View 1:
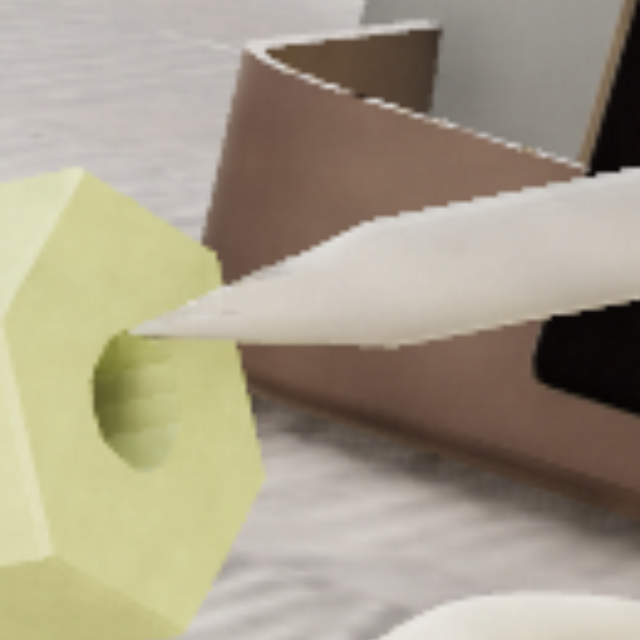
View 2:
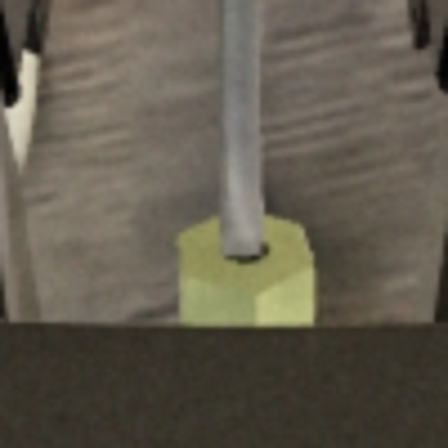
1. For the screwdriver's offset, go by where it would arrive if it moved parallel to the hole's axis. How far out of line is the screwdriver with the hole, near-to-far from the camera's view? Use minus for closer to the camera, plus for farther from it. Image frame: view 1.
+0.7 mm

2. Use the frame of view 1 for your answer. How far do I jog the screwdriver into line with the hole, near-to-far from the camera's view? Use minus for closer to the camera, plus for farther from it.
-0.7 mm

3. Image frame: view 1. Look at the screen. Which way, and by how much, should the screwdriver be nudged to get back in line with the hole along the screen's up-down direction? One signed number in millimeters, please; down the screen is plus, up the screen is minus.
+3.1 mm

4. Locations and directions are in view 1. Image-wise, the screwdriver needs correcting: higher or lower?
Lower

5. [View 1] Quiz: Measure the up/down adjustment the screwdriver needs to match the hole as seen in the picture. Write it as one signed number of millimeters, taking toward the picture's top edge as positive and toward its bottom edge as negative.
-3.1 mm
